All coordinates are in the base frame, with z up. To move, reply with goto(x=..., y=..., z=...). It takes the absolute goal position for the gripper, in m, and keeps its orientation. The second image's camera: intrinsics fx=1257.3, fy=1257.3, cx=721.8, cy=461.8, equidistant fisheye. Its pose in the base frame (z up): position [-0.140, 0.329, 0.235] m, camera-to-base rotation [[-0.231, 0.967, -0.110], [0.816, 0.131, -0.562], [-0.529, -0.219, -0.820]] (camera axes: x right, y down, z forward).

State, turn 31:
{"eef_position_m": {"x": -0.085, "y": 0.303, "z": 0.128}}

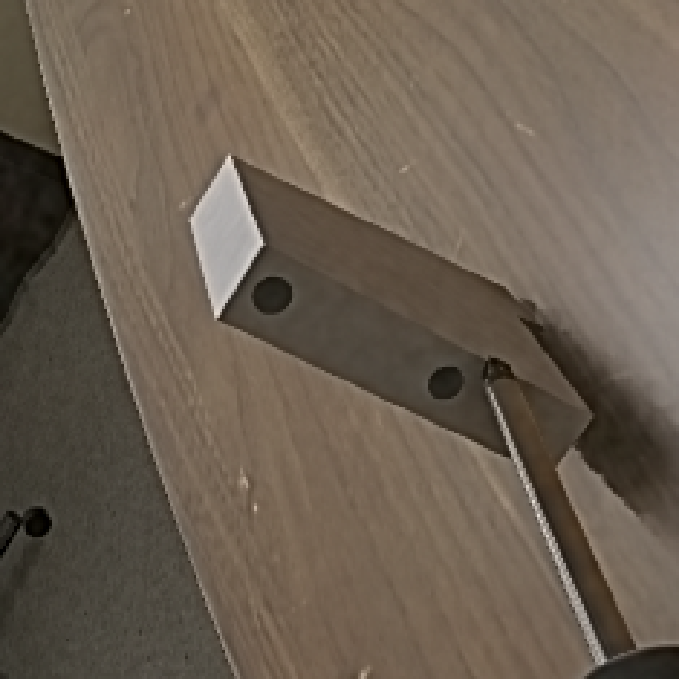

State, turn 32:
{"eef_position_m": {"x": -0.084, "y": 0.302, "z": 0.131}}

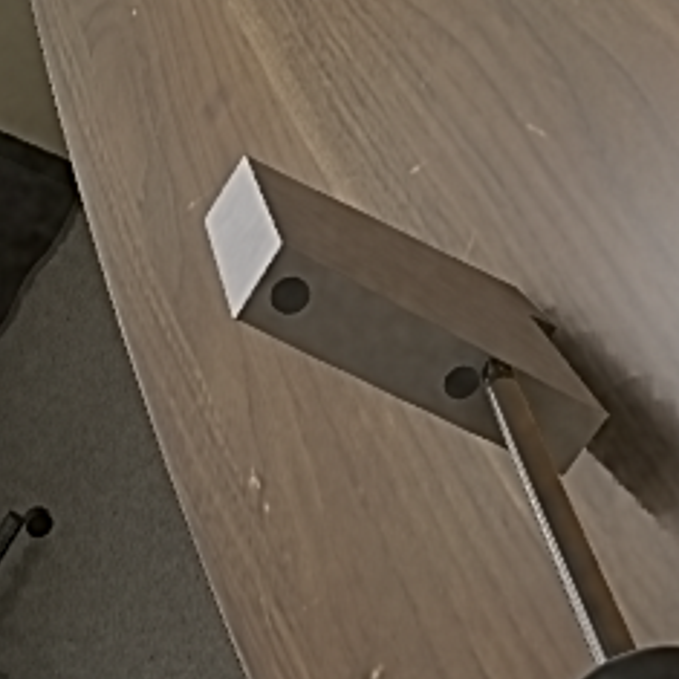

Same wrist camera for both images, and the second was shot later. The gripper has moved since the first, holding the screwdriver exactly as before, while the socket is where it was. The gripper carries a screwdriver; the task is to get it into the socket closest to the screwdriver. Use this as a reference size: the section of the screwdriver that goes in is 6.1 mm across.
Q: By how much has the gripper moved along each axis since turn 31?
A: {"x": 0.001, "y": -0.001, "z": 0.003}
